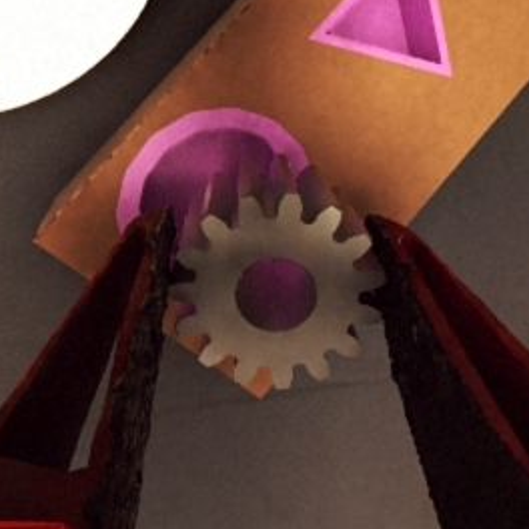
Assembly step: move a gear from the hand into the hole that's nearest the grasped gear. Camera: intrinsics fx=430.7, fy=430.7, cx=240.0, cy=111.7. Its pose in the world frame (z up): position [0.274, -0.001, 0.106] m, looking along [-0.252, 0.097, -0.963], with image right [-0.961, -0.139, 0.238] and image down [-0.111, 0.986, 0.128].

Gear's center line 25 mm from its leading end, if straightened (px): (307, 286)
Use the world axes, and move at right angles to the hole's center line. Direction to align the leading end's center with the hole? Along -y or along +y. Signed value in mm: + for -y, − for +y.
0.4
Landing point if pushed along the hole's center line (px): (251, 211)
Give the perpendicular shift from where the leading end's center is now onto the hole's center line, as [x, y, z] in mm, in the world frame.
[8.6, -0.4, 0.0]
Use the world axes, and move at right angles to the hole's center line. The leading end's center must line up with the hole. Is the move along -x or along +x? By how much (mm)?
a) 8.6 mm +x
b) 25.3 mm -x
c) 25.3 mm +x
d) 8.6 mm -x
a
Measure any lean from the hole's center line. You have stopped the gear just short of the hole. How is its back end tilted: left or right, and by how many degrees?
Left, 14.2°
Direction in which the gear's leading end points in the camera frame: [0.01, -0.18, 0.98]
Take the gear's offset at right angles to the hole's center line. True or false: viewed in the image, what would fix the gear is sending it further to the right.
False
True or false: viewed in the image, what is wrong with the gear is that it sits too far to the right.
True
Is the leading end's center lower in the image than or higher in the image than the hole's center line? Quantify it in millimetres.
Lower, 1.6 mm
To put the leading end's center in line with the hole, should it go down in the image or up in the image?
Up
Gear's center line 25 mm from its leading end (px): (276, 294)
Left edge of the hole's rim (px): (137, 215)
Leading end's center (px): (268, 234)
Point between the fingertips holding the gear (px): (268, 236)
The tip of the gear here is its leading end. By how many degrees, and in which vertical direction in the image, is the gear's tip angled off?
3.0° up
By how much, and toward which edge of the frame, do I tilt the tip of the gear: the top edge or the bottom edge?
3.0° toward the bottom edge
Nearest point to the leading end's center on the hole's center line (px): (235, 231)
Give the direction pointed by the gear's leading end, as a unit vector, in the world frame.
[-0.24, -0.09, -0.97]
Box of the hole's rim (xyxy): [137, 127, 298, 285]
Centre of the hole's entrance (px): (222, 208)
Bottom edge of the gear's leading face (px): (267, 310)
